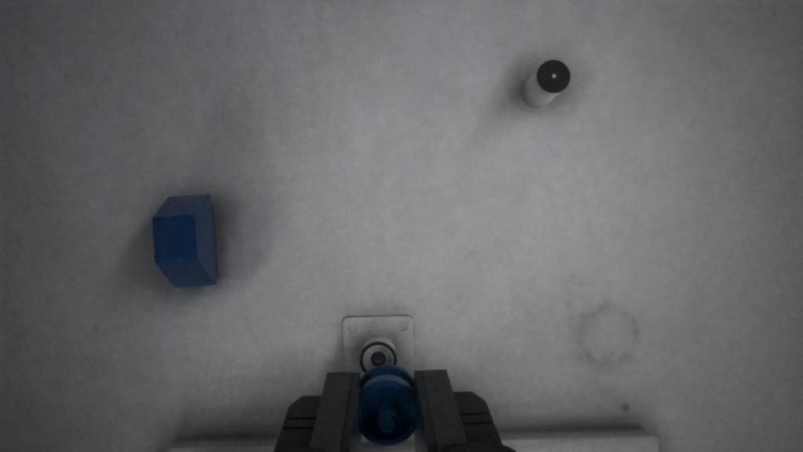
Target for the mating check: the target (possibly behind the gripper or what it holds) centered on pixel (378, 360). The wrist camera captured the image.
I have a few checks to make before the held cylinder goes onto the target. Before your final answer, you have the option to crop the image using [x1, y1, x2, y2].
[260, 252, 460, 452]
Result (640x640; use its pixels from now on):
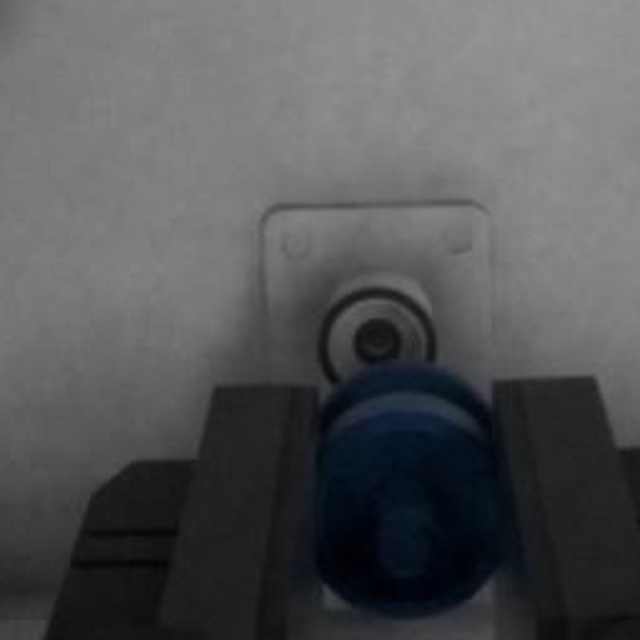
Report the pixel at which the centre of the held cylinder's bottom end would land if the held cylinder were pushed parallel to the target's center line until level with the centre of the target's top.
(403, 457)
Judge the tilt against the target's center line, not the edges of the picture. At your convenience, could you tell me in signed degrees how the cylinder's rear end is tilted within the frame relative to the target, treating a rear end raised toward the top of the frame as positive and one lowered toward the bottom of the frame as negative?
-4°
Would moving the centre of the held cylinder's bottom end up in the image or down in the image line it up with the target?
up
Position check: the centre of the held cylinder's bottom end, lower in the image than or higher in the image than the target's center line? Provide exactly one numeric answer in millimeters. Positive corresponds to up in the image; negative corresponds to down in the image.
-7.6
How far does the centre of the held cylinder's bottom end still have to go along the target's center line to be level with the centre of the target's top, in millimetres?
Hard to tell from nearly end-on: roughly 0 to 15 mm. A side view would settle it.
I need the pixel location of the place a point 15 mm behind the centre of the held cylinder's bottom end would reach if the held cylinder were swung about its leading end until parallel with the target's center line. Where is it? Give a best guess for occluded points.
(404, 500)
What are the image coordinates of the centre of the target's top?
(377, 348)
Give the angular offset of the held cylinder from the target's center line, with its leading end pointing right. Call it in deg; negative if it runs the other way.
0
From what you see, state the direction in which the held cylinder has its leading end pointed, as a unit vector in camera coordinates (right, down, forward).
[-0.03, -0.01, 1.00]
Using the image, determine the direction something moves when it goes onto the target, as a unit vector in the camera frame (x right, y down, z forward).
[-0.03, 0.06, 1.00]
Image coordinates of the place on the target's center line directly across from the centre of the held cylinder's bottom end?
(376, 349)
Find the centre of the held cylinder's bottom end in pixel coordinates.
(403, 459)
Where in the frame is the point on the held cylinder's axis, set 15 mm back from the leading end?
(404, 516)
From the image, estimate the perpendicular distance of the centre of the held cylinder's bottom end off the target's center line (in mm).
7.8
